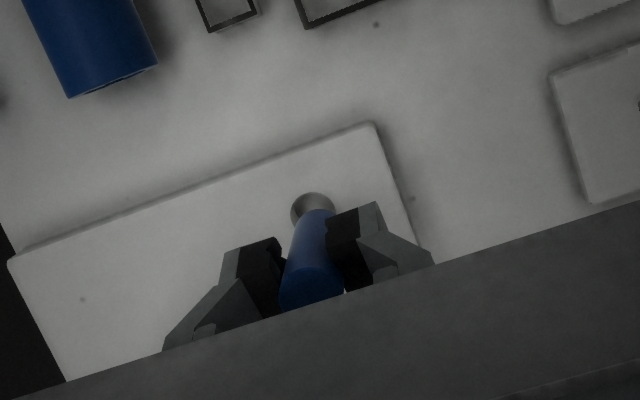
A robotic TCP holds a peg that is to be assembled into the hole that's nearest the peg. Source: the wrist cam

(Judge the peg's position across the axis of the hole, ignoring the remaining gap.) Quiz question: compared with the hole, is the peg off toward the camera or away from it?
Toward it

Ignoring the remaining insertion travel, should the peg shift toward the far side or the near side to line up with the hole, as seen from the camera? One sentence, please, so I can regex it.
It should shift toward the far side.

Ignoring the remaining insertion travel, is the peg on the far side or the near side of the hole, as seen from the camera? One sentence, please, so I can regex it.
It is on the near side.

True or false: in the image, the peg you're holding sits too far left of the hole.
False

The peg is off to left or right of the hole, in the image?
Right

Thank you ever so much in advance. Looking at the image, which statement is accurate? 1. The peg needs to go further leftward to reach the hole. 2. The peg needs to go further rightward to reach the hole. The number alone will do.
1
